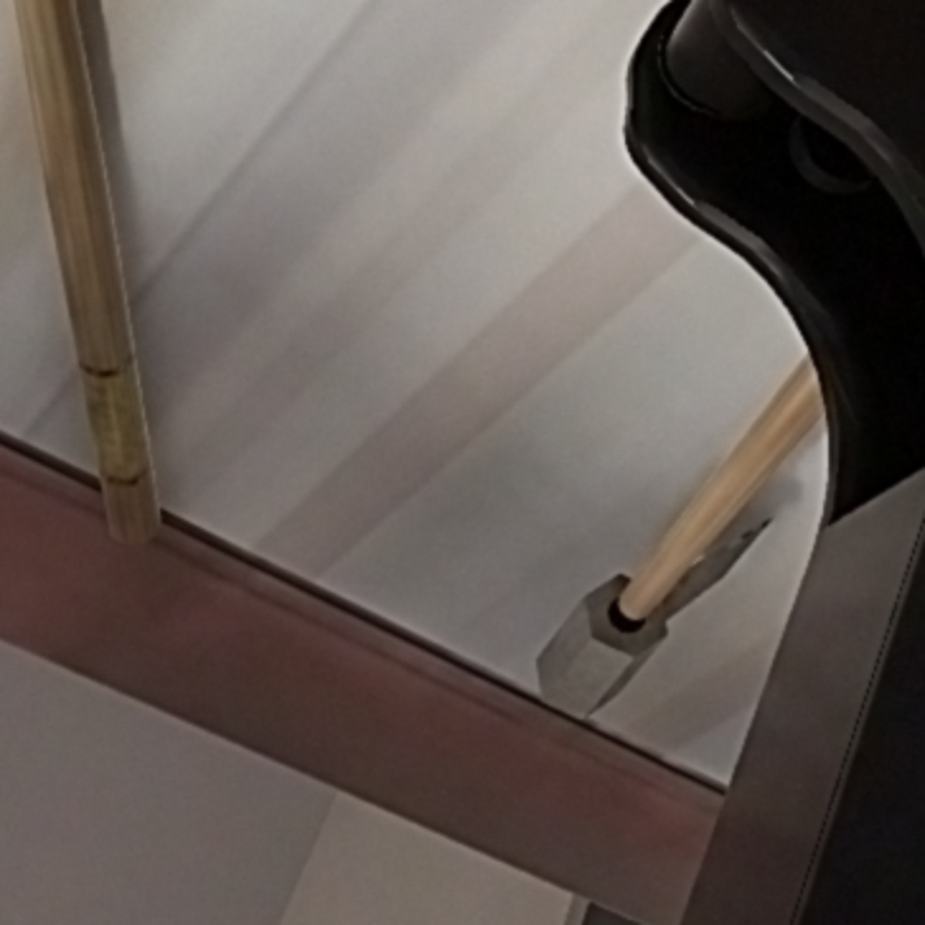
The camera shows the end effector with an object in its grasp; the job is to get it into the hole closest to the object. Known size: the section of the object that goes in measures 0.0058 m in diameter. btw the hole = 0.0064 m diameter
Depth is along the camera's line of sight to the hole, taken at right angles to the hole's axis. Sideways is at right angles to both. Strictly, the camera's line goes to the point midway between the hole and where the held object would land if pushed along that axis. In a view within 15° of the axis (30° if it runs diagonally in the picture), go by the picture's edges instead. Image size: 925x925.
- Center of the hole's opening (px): (627, 614)
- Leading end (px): (634, 604)
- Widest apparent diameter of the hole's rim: 40 px
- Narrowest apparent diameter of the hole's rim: 35 px
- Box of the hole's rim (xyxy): [607, 596, 646, 633]
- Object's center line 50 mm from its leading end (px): (742, 473)
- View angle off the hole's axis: 32 deg
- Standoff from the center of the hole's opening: 1 mm
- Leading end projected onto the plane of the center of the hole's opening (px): (631, 608)
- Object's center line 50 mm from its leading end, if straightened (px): (753, 456)
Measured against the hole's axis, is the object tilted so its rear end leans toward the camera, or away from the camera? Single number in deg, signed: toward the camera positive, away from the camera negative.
+4
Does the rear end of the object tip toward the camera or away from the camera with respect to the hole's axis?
Toward
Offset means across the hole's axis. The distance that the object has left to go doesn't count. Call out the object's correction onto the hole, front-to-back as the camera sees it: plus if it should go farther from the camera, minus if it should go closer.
-2 mm
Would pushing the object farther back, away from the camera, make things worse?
Yes
